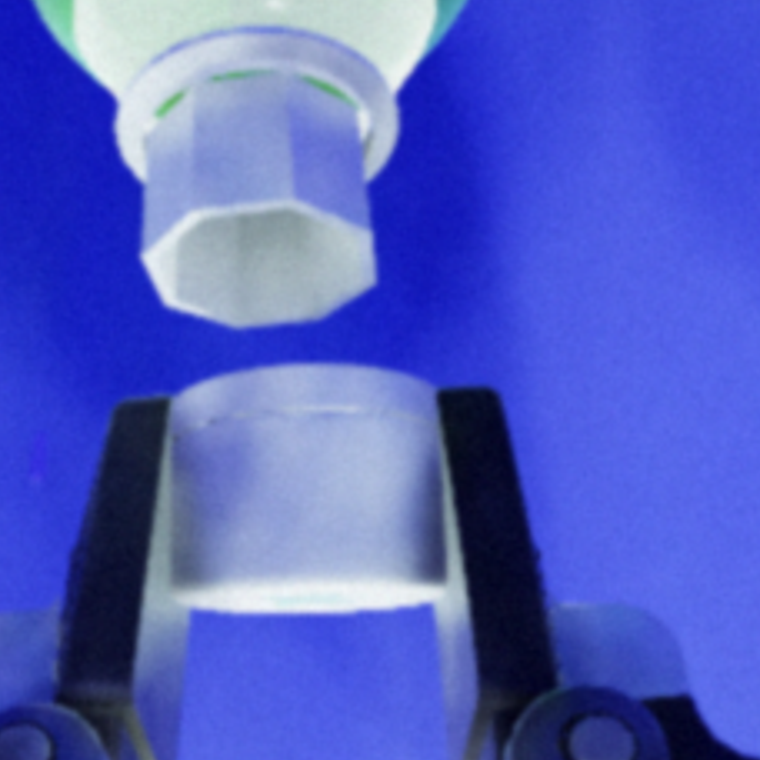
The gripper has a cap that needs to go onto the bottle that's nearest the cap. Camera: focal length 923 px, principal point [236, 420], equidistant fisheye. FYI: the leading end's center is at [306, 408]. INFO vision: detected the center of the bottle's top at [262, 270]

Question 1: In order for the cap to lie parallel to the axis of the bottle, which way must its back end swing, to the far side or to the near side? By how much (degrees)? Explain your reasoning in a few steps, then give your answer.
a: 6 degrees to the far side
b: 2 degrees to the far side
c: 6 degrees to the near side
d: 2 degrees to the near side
If it were straight, the cap would be seen about 66° from end-on
It's seen about 72° from end-on
Its back end leans 72 - 66 = 6° to the far side, so its leading end points to the near side
=> c
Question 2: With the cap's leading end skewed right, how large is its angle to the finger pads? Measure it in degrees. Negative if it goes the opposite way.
0
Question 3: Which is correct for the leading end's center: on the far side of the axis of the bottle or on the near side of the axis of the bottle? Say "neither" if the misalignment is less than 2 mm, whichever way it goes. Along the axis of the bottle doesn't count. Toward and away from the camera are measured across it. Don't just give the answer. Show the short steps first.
Leading end at [306, 408], bottle at [262, 270]
Gap along the axis ≈ 10.9 mm
Pushed straight on, it lands at [302, 320]
Its miss has a component of 51.5 px to the far side
Scale that way ≈ 4.76 px/mm
Offset = 51.5 / 4.76 = 10.8 mm
=> Far side
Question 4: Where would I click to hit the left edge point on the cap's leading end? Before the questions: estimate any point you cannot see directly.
[169, 412]
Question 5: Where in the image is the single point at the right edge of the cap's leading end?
[443, 405]
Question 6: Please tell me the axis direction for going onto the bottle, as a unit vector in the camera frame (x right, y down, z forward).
[-0.01, -0.92, 0.40]
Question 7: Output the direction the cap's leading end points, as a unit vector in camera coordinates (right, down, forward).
[-0.01, -0.95, 0.30]
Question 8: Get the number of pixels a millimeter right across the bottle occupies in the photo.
9.7
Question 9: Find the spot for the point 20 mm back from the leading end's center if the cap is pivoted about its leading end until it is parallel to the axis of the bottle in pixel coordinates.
[314, 590]
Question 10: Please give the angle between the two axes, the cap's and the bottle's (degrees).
6 degrees
